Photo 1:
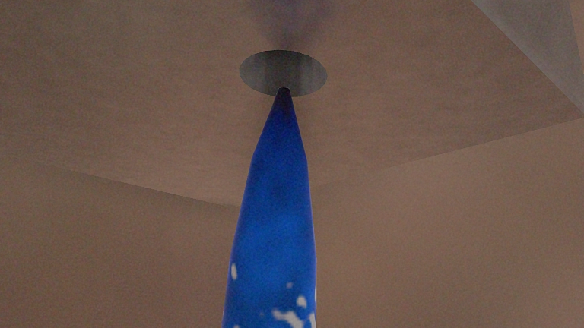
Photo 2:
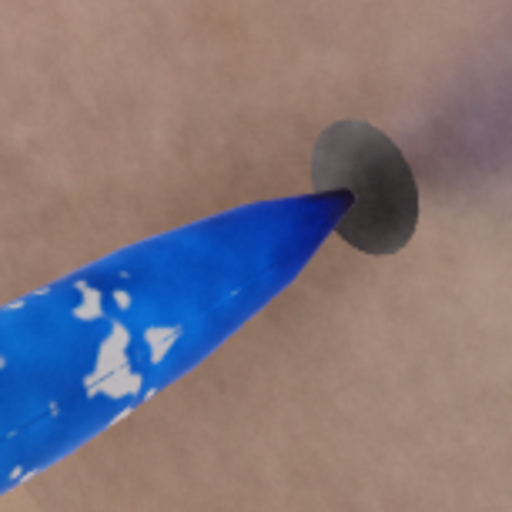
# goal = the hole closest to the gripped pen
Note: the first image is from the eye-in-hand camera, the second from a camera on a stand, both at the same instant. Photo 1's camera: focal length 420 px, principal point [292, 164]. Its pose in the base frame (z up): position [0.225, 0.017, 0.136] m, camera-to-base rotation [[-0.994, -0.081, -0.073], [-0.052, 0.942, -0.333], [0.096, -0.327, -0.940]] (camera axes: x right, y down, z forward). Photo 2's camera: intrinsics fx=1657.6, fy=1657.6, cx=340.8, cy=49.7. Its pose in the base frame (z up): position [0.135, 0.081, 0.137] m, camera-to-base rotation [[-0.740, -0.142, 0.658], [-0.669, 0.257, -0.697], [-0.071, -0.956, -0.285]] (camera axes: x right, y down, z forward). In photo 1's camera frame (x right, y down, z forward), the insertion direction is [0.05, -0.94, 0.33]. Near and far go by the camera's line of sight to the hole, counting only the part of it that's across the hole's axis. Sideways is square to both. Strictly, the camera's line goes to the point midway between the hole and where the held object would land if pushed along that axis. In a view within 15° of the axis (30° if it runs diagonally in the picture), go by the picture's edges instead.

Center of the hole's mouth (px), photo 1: [283, 75]
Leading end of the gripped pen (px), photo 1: [284, 89]
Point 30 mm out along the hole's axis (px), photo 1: [267, 308]
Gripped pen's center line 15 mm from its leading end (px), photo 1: [276, 199]
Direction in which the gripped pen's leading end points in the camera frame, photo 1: [0.06, -0.96, 0.27]
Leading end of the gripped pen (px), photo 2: [349, 196]
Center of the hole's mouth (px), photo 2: [363, 187]
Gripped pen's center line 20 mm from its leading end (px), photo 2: [171, 299]
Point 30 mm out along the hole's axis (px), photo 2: [83, 321]
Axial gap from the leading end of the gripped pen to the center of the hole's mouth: 2 mm
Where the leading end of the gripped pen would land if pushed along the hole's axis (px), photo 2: [365, 188]
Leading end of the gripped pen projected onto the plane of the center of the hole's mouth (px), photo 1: [285, 76]
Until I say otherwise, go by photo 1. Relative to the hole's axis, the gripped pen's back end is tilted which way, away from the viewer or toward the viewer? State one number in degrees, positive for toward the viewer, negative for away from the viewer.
-4
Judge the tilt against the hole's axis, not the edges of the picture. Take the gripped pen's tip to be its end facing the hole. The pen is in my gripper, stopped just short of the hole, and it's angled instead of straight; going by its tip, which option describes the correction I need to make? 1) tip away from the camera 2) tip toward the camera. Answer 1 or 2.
1
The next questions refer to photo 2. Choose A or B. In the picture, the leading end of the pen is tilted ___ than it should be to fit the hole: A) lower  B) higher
B
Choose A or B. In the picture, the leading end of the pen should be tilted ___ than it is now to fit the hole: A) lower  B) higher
A
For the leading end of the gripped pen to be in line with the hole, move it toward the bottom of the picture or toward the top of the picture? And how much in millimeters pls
0 mm
